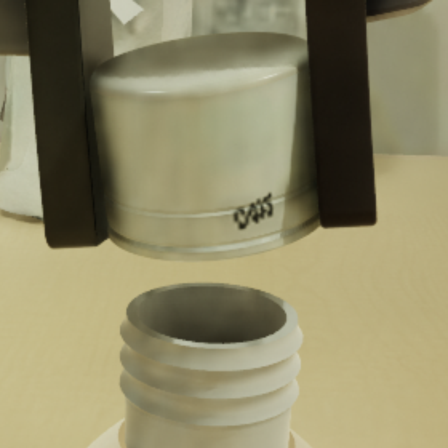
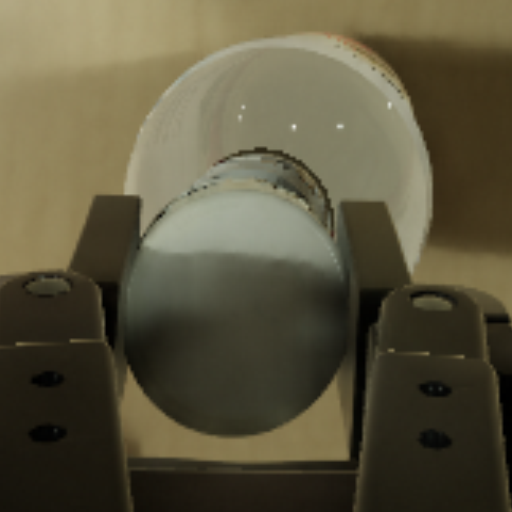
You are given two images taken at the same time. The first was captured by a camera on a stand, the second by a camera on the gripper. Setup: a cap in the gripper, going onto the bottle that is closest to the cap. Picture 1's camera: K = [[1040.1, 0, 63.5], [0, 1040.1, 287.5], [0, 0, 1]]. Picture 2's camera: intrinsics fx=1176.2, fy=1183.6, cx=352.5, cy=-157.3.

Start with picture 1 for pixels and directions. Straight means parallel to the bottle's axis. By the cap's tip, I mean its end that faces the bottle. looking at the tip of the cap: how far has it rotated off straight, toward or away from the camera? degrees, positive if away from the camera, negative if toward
+4°
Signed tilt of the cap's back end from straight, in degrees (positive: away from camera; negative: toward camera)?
-4°
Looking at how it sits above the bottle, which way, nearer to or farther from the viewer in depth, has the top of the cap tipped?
Toward the viewer
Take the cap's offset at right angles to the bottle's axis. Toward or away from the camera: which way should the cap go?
Toward the camera
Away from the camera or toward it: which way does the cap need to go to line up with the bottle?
toward
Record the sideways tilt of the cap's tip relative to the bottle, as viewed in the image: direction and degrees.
Right, 8°
